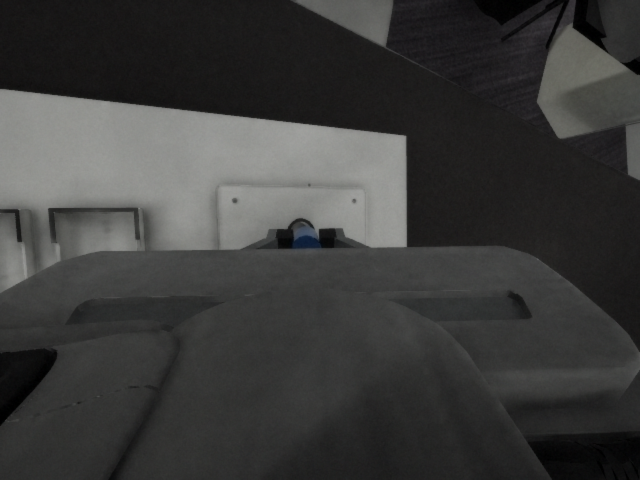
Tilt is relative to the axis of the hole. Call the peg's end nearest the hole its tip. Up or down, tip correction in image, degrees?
Down 8°

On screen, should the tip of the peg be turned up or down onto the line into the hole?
down

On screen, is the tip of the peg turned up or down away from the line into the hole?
up

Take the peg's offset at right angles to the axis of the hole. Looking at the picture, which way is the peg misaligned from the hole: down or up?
Down

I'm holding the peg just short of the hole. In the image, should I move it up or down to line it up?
up

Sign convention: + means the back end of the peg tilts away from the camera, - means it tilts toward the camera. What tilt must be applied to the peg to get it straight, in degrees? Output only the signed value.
+21
